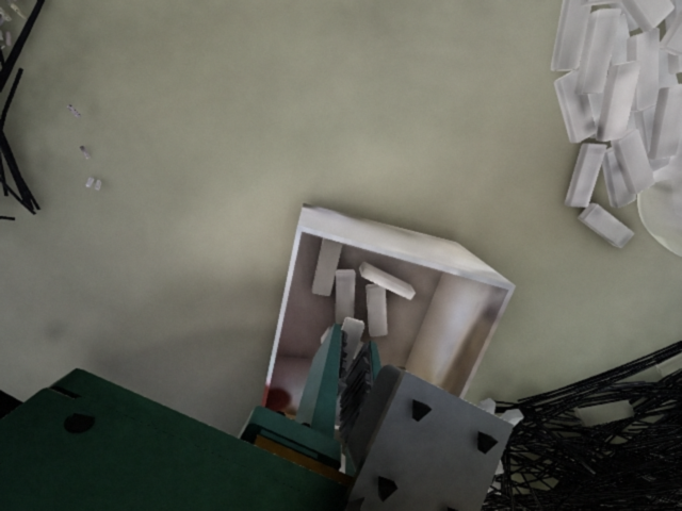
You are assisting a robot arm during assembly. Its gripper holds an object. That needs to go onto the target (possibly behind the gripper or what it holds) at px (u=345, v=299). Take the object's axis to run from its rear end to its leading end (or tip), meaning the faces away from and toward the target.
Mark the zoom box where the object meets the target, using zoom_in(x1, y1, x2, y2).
zoom_in(250, 250, 450, 450)
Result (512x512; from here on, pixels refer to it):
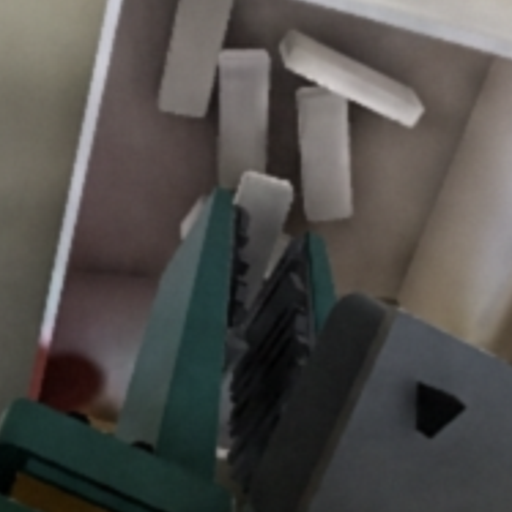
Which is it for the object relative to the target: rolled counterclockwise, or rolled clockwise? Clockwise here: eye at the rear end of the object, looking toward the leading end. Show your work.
Across its leading end, its midline runs from [222, 236] to [269, 249]
Matched to the target, that would run from [221, 242] to [270, 242]
So it's rolled about 16° clockwise
Final answer: clockwise
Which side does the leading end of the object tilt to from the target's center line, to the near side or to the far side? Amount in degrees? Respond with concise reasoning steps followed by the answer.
Leading end at [245, 242]
10 mm back along its center line: [247, 266]
If it were straight, that would be at [249, 272]
The difference has a component of 5.6 px to the near side
At about 4.14 px/mm, that's 5.6 / 4.14 = 1.4 mm
Its rear end leans asin(1.4 / 10) = 8° that way, so its leading end points to the far side
Final answer: 8° to the far side
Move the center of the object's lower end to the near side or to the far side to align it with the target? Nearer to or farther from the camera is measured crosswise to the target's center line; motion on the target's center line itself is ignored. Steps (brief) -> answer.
Leading end at [245, 242], target at [243, 126]
Gap along the axis ≈ 12.8 mm
Pushed straight on, it lands at [241, 209]
Its miss has a component of 81.1 px to the far side
Scale that way ≈ 3.92 px/mm
Offset = 81.1 / 3.92 = 20.7 mm
Final answer: near side
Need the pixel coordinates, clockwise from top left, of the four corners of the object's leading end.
[244, 168], [292, 181], [246, 314], [200, 302]
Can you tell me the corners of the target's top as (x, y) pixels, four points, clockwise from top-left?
[220, 58], [270, 58], [265, 190], [218, 191]
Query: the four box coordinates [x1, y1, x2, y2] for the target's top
[218, 58, 270, 191]
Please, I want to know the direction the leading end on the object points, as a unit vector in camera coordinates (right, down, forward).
[-0.03, -0.21, 0.98]
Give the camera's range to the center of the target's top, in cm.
18.1 cm
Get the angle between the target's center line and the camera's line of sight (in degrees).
28
